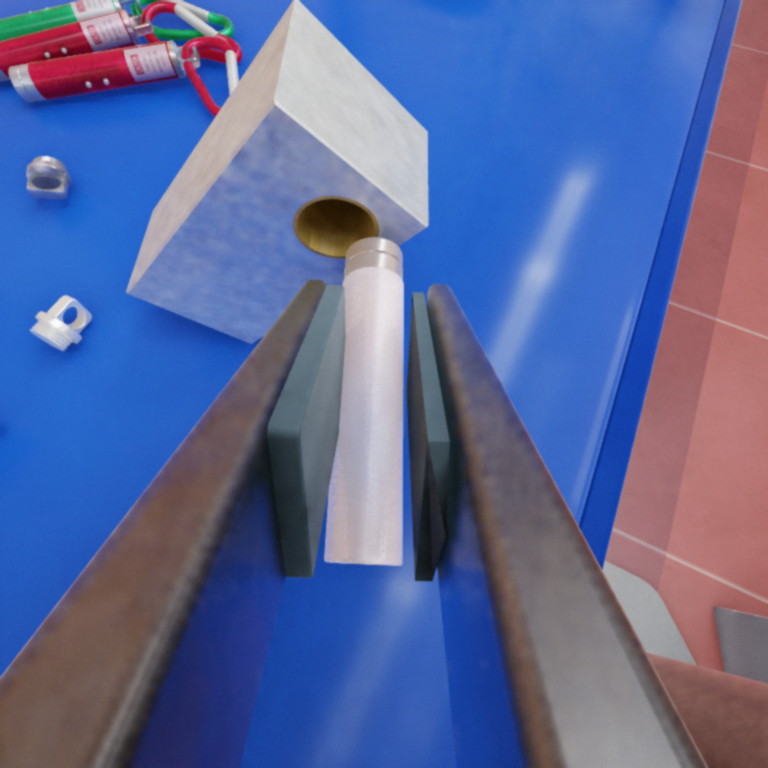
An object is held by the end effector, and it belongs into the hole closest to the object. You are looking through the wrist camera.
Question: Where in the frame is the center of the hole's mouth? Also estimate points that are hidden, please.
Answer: [336, 230]
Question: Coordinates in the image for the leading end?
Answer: [374, 251]
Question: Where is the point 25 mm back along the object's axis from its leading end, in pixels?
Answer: [367, 357]
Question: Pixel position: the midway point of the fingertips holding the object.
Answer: [376, 341]
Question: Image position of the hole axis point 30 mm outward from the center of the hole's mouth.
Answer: [323, 357]
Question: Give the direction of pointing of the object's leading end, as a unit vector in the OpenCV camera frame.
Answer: [0.04, -0.92, 0.39]
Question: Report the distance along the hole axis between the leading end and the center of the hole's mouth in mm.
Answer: 3 mm
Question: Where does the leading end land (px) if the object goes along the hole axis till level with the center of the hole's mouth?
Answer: [375, 241]
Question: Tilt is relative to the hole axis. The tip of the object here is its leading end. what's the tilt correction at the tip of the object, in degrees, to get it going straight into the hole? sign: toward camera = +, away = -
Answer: -1.7°
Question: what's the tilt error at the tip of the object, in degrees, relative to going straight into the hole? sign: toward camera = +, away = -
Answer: +1.7°
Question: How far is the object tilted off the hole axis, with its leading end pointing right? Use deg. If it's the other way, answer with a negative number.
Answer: 0.4
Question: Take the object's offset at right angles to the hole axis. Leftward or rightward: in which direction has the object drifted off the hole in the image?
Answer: Rightward
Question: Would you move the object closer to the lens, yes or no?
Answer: Yes
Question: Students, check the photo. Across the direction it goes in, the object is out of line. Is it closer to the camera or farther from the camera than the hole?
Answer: Farther
